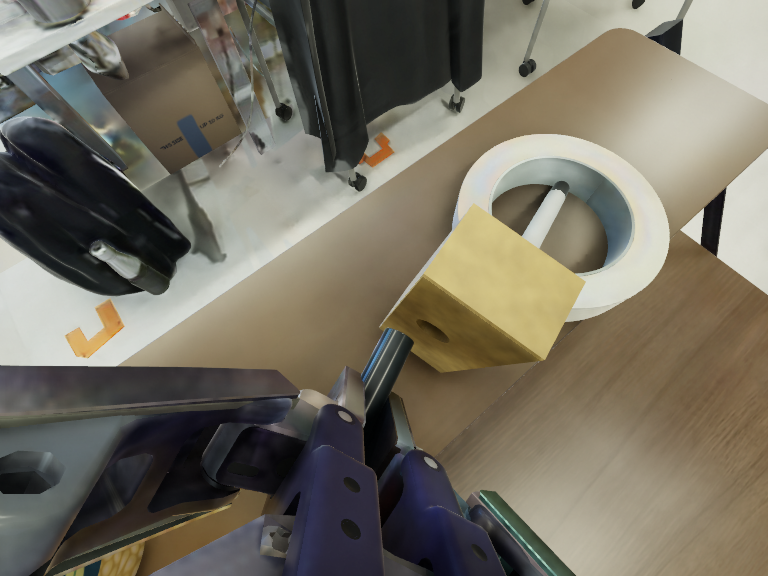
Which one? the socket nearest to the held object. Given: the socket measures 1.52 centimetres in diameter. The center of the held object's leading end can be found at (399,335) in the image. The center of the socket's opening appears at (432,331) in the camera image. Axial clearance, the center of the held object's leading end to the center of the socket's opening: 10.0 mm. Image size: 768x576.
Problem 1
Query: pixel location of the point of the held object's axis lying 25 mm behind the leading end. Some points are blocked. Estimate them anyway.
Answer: (368,398)

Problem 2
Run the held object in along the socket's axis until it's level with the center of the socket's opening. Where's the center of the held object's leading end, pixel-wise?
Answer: (414,314)

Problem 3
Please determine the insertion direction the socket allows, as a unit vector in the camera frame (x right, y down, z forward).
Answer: [0.57, -0.77, 0.29]

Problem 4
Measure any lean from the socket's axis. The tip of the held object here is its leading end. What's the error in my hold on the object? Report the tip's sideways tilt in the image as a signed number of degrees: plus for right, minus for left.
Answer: -8°

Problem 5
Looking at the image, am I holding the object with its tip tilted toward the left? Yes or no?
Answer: Yes

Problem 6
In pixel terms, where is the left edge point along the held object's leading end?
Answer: (385,328)

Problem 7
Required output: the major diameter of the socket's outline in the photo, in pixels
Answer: 40 px

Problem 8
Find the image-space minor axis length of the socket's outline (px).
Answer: 11 px

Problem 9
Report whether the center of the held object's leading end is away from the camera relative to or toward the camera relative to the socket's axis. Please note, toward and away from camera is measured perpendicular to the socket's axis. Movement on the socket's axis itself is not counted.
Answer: toward

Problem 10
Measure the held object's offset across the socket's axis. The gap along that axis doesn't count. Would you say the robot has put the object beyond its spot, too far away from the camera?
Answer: No

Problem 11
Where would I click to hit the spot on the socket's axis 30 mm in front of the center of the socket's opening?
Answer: (389,397)

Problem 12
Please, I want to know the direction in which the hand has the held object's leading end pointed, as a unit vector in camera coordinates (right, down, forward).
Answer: [0.45, -0.83, 0.34]

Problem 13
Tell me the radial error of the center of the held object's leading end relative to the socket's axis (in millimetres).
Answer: 10.6 mm
